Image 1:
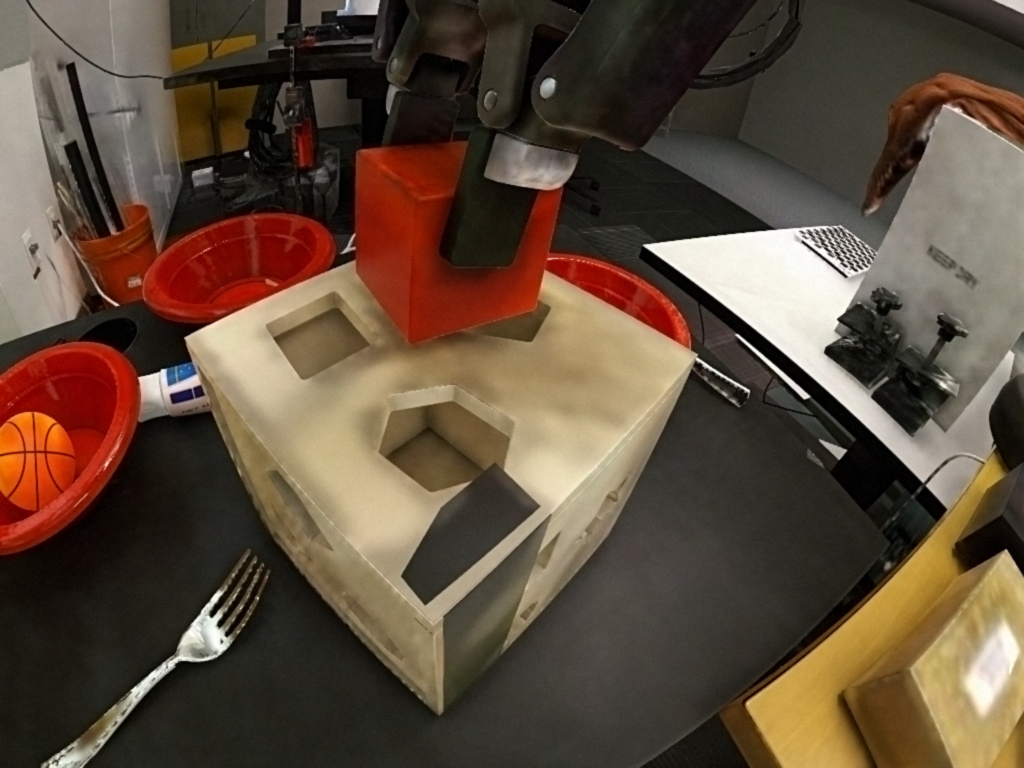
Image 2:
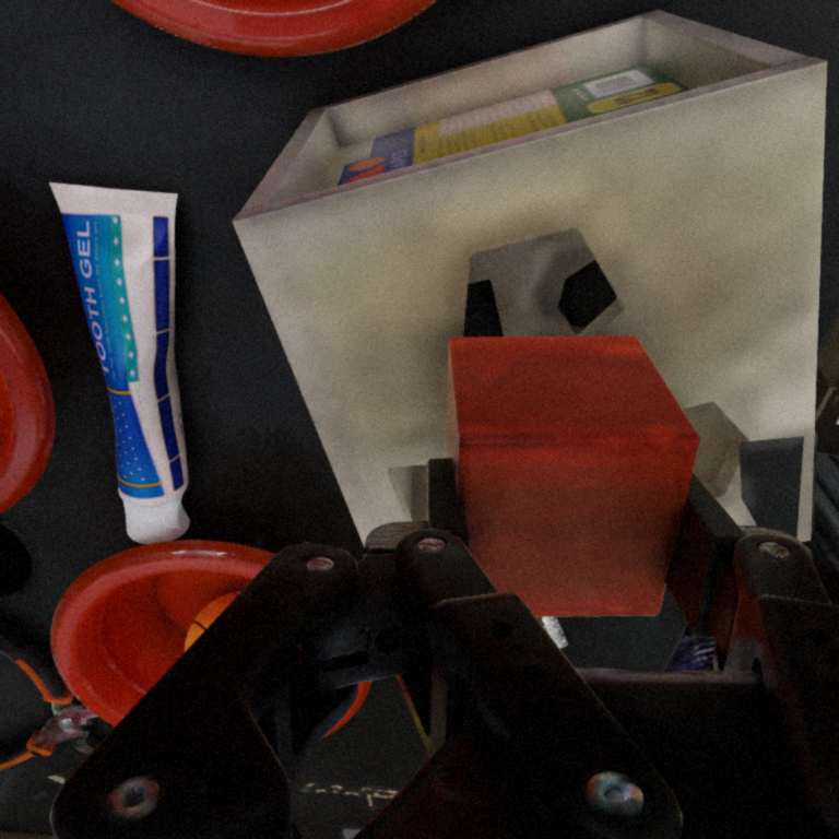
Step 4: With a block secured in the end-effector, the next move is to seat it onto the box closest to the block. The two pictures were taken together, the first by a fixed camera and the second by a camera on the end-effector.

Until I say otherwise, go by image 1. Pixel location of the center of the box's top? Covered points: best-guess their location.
(443, 341)
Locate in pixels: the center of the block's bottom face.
(442, 290)
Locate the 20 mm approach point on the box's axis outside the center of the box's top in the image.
(445, 293)
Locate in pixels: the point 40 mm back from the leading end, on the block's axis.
(454, 181)
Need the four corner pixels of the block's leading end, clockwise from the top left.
(354, 273), (467, 250), (536, 310), (409, 347)
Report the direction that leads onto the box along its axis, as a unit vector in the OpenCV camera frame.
[-0.12, 0.73, 0.68]
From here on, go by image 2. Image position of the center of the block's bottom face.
(535, 419)
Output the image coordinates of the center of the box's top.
(560, 403)
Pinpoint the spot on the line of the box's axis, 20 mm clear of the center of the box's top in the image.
(572, 444)
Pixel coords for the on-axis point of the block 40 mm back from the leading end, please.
(563, 517)
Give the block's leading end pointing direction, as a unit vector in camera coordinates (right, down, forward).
[-0.01, -0.52, 0.85]
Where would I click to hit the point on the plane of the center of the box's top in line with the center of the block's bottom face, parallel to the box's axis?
(528, 390)
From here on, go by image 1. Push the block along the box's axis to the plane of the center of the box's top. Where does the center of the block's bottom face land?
(441, 324)
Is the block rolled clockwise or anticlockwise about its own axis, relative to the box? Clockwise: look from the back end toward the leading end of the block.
Clockwise
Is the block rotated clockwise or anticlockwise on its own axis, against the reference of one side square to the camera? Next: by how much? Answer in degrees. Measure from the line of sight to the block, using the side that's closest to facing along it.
Anticlockwise, 31°
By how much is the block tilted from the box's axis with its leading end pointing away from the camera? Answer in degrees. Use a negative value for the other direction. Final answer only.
0
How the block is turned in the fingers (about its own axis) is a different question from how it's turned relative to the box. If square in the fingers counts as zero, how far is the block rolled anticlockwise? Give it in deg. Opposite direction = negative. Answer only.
2
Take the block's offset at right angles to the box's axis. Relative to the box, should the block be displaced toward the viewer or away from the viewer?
Toward the viewer
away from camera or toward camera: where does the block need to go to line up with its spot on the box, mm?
toward camera, 10 mm
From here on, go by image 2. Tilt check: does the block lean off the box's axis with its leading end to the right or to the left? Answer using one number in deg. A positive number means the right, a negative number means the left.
-1
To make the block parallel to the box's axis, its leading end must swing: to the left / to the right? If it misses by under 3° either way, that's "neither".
neither
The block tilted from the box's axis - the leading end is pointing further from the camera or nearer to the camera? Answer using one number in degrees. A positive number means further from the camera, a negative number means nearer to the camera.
1
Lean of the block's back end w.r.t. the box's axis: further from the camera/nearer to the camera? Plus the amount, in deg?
Nearer, 1°
